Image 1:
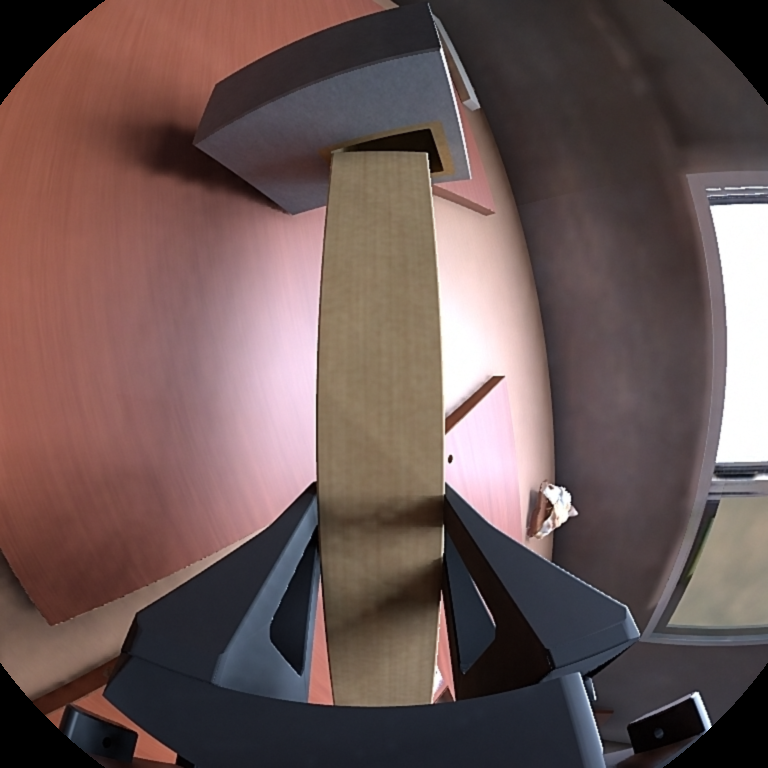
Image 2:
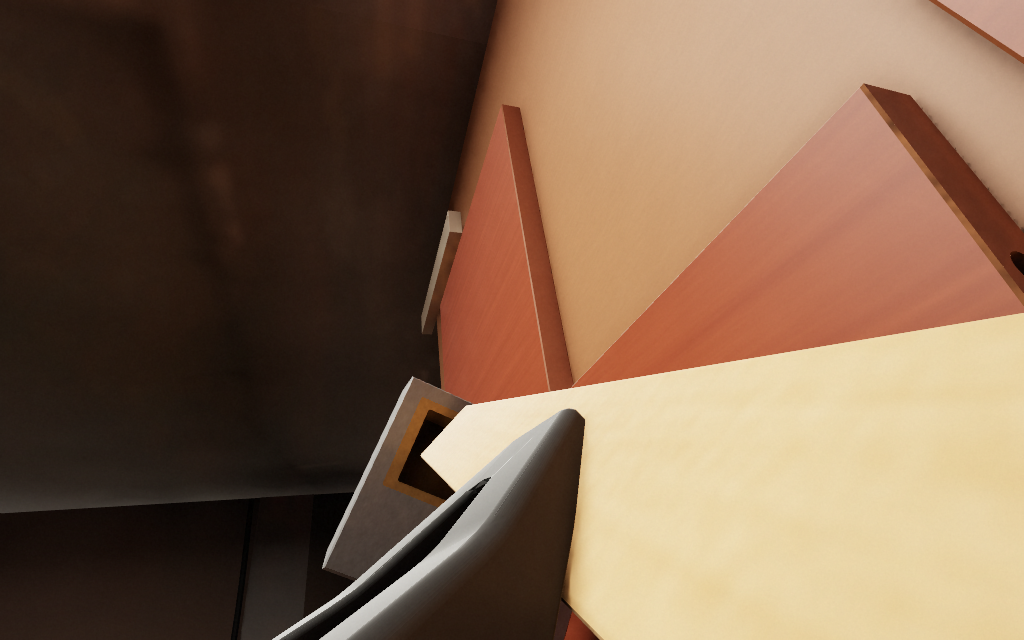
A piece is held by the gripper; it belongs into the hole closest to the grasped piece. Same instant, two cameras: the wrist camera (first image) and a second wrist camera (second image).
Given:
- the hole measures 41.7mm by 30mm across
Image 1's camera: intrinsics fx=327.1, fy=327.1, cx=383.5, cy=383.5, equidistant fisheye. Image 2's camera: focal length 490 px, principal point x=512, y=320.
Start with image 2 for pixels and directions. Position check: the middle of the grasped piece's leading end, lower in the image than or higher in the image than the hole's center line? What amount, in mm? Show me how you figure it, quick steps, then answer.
Leading end at x=477, y=462, hole at x=460, y=463
Gap along the axis ≈ 3.6 mm
Pushed straight in, it lands at x=475, y=462
Its miss has a component of 1.2 px up in the image
Scale that way ≈ 2.55 px/mm
Offset = 1.2 / 2.55 = 0.5 mm
Answer: Higher, 0.5 mm

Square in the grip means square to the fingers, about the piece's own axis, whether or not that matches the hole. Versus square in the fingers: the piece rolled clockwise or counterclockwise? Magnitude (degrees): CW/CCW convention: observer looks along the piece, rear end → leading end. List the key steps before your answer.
Across its leading end, its midline runs from x=454, y=488 to x=499, y=437
Square in the fingers, that would run from x=454, y=488 to x=500, y=437
So it's rolled about 1° counterclockwise
Answer: Counterclockwise, 1°

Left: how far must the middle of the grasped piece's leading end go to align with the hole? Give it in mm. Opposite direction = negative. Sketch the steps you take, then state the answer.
Leading end at x=477, y=462, hole at x=460, y=463
Gap along the axis ≈ 3.6 mm
Pushed straight in, it lands at x=475, y=462
Its miss has a component of 14.9 px right
Scale that way ≈ 2.39 px/mm
Offset = 14.9 / 2.39 = 6.2 mm
Answer: 6.2

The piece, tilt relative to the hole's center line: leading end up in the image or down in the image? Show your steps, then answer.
Leading end at x=477, y=462
50 mm back along its center line: x=507, y=476
If it were straight, that would be at x=516, y=461
The difference has a component of 14.6 px down in the image
At about 3.38 px/mm, that's 14.6 / 3.38 = 4.3 mm
Its rear end leans asin(4.3 / 50) = 5° that way, so its leading end points up in the image
Answer: Up

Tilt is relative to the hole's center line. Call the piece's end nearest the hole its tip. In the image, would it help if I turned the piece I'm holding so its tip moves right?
No

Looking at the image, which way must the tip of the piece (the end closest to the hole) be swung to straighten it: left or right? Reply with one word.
left

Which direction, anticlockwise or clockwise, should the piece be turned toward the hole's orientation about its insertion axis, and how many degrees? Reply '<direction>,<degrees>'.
anticlockwise,20

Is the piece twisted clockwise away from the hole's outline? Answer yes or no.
Yes
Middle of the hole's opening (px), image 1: x=389, y=159
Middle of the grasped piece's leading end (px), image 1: x=379, y=171
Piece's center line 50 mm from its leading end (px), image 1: x=379, y=269
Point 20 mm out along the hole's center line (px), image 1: x=391, y=195
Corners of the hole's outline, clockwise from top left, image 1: x=330, y=151, x=430, y=128, x=444, y=171, x=358, y=187
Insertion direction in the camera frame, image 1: [-0.02, -1.00, 0.02]
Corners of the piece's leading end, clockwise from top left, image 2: x=466, y=405, x=532, y=469, x=489, y=522, x=419, y=455
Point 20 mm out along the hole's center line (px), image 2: x=471, y=463
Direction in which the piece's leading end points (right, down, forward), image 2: [-0.25, 0.19, 0.95]
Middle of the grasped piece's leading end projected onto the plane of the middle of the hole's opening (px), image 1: x=379, y=165

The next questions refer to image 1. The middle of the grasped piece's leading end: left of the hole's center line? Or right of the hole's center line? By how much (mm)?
Left, 4.5 mm

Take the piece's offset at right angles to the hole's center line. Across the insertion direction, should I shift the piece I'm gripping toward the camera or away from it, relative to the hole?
I should shift it toward the camera.

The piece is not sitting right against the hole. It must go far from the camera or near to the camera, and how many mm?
Near to the camera, by 4.3 mm.
